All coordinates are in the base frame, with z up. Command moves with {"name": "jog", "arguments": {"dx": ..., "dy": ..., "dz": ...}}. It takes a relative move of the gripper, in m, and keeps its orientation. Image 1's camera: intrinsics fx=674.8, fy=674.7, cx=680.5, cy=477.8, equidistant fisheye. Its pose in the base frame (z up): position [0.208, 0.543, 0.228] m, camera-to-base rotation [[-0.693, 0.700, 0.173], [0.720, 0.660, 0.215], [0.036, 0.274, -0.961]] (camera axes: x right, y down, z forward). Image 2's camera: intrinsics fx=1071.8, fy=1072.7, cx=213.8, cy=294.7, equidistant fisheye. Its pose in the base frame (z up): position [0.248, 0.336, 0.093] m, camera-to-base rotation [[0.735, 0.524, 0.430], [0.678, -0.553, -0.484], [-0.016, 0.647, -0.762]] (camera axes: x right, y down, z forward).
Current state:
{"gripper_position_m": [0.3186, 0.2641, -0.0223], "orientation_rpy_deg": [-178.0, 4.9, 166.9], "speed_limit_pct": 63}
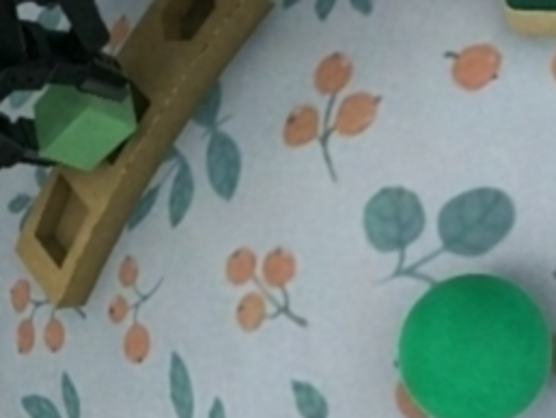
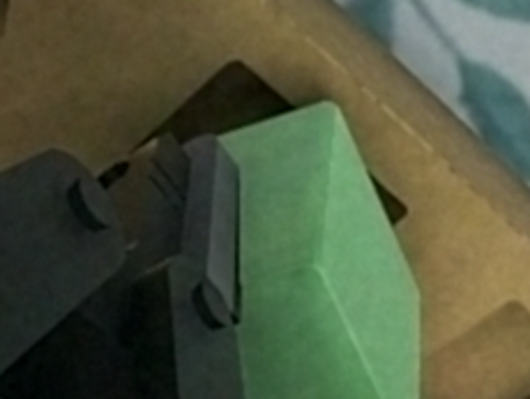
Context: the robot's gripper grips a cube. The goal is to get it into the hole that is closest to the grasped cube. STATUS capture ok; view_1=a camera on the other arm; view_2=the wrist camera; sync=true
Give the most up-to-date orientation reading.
[-178.0, 4.9, 166.9]
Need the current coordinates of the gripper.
[0.3186, 0.2641, -0.0223]
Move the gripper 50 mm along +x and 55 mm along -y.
{"name": "jog", "arguments": {"dx": 0.0500, "dy": -0.0550, "dz": 0.0000}}
